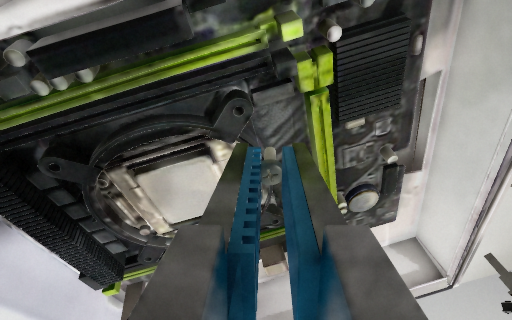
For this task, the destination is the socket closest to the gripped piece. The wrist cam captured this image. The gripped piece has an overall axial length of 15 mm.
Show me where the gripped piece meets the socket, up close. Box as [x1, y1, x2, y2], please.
[190, 80, 310, 200]
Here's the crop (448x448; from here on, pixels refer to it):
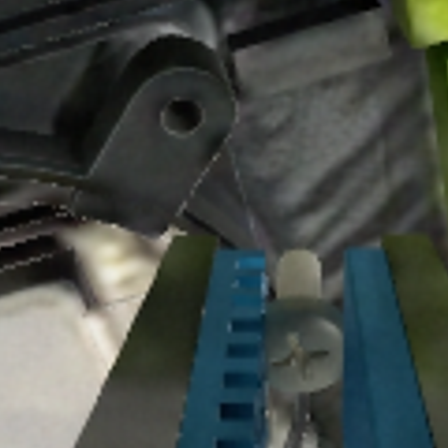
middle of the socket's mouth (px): x=182, y=117
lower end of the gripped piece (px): x=298, y=265
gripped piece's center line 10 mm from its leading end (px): x=299, y=323
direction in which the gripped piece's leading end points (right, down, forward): [0.04, -0.51, 0.86]
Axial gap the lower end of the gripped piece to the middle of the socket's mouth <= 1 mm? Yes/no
no
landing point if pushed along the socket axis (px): x=253, y=128
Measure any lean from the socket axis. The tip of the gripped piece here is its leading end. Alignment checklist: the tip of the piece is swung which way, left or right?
right
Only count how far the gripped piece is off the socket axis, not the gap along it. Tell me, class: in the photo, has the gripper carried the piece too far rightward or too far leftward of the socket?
It has carried it too far rightward.
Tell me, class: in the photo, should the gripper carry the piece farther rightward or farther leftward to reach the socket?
It should carry it farther leftward.
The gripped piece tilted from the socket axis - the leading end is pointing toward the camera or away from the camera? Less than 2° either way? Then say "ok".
away
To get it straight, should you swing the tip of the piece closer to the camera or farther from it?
closer
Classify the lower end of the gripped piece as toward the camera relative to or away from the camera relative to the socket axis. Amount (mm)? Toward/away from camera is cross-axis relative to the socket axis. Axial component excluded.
away, 3.9 mm
